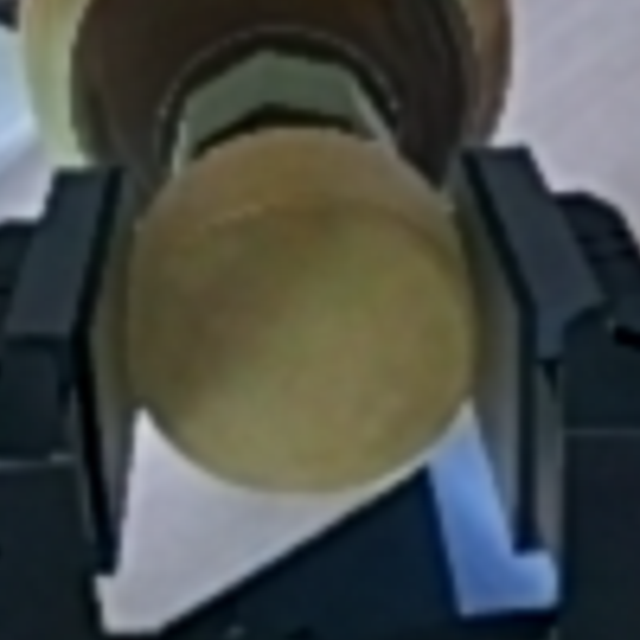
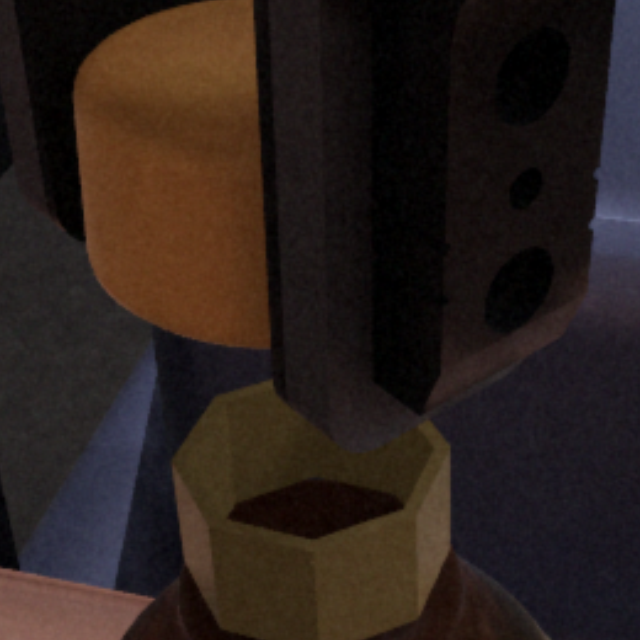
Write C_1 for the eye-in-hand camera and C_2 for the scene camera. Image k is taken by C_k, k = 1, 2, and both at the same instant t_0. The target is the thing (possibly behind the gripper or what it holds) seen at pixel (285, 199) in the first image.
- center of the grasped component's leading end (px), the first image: (295, 273)
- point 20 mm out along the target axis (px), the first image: (292, 277)
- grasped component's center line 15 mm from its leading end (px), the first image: (303, 353)
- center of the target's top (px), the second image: (310, 453)
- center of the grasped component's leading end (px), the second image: (277, 247)
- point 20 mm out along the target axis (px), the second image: (299, 274)
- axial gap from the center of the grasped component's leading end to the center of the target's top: 23 mm
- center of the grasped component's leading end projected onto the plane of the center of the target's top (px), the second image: (292, 461)
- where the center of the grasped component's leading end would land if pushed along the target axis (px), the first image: (286, 182)
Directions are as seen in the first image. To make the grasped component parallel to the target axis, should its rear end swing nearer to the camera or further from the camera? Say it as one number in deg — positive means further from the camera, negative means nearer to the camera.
-3
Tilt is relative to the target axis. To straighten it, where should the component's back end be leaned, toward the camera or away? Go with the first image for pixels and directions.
It should be leaned toward the camera.
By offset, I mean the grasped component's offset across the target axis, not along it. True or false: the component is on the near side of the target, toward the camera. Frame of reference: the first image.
True
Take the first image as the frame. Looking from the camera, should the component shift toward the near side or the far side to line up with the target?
Far side
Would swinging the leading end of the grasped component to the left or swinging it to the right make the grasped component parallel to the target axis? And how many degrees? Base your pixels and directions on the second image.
right, 2°
